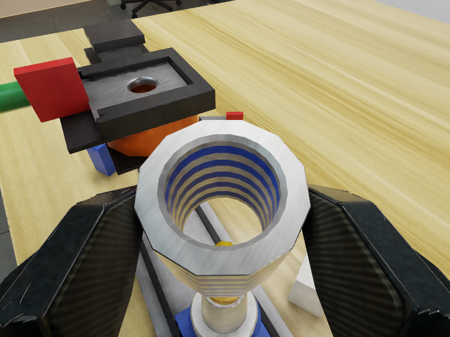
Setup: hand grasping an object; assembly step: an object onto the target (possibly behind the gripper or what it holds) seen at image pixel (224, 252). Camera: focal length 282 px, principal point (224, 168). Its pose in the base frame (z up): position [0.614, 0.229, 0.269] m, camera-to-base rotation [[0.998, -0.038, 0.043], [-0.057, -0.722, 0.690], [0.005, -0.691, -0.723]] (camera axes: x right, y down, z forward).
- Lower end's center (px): (222, 235)
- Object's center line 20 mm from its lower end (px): (222, 217)
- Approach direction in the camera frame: [-0.01, 0.69, 0.72]
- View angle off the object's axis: 17°
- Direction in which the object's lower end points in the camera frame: [-0.01, 0.51, 0.86]
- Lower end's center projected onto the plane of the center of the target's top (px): (222, 256)
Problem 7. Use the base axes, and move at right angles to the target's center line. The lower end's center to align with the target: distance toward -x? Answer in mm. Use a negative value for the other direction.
-0.9
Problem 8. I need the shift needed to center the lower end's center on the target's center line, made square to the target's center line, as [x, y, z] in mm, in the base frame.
[0.9, 1.8, 0.0]
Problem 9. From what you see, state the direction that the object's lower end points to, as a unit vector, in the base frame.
[0.01, 0.23, -0.97]
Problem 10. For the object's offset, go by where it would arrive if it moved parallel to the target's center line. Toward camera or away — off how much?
1.9 mm toward the camera.
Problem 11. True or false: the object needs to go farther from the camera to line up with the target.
True
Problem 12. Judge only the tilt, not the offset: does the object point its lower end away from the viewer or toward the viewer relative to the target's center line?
Away
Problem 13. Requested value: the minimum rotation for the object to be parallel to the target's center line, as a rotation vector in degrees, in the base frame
[-13, 1, 0]
